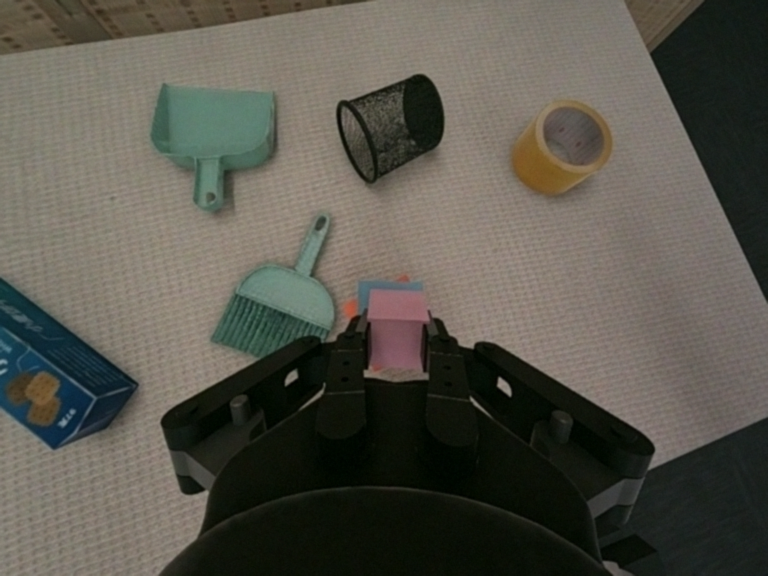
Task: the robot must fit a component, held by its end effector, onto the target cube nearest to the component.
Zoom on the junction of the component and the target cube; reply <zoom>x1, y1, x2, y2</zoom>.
<zoom>310, 200, 460, 350</zoom>
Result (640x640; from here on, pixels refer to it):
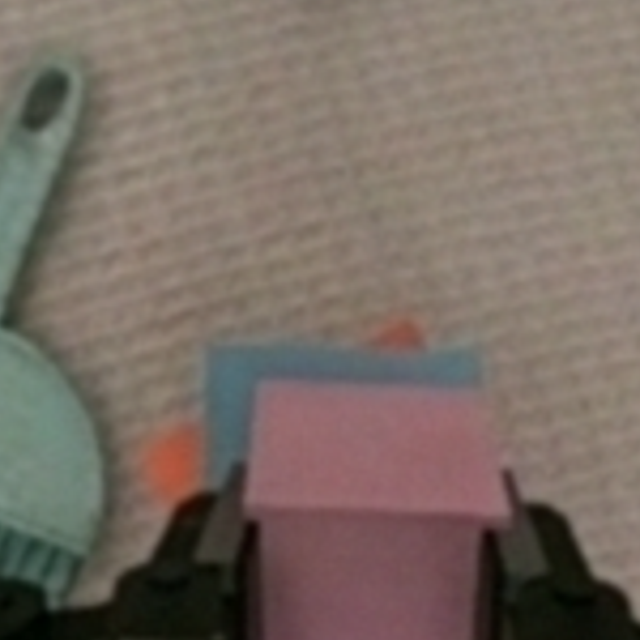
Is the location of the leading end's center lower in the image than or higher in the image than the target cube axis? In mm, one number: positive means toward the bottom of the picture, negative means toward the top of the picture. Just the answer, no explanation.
-0.5
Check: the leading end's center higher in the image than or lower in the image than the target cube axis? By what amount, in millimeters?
0.5 mm higher
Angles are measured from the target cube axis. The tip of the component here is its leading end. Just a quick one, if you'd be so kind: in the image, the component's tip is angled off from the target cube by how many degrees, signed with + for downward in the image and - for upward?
-35°
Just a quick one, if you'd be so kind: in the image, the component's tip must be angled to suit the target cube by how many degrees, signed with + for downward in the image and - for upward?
+35°
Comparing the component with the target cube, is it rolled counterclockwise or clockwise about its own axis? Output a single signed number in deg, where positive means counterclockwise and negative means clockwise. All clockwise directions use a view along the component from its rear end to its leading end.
1
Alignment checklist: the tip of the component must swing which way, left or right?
left
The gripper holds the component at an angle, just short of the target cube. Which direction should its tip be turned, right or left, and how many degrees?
Left, 7 degrees
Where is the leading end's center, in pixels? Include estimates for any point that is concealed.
[368, 479]
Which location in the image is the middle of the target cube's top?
[343, 487]
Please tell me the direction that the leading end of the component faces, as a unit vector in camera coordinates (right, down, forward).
[0.06, -0.44, 0.90]
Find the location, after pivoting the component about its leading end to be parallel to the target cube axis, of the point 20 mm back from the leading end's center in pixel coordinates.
[385, 472]
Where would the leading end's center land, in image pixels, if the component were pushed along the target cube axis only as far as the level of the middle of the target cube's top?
[357, 484]
